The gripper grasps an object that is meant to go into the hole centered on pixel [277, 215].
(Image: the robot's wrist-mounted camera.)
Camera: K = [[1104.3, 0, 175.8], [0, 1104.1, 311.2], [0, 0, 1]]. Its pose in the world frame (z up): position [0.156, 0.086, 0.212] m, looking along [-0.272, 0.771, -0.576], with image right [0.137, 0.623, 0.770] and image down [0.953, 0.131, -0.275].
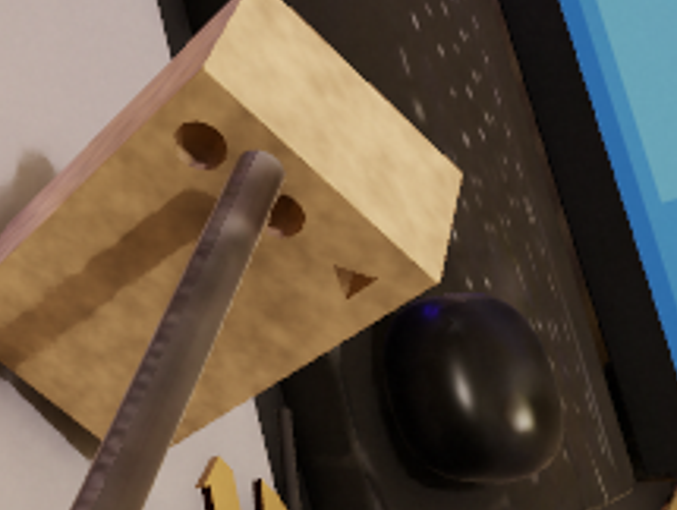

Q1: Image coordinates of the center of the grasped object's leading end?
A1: (260, 170)

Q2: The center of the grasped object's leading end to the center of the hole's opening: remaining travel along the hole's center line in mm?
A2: 4.2 mm

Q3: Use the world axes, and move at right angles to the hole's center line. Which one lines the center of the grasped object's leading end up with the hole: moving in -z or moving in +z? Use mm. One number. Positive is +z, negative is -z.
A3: -4.7

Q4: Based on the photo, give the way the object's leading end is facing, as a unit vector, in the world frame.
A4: [-0.81, 0.58, 0.12]

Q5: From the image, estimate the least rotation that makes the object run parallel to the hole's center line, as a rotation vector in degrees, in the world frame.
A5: [-4, -5, -5]

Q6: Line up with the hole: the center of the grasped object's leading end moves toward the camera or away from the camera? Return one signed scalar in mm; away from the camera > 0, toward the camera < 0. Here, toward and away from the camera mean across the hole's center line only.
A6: 10.2

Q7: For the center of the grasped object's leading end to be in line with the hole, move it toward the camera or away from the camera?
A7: away

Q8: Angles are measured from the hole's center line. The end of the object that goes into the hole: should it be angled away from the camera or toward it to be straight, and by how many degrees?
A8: Away from the camera, 8°

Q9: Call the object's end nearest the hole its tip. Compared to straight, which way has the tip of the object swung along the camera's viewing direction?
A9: Toward the camera

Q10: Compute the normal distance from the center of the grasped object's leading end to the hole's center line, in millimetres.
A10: 11.4
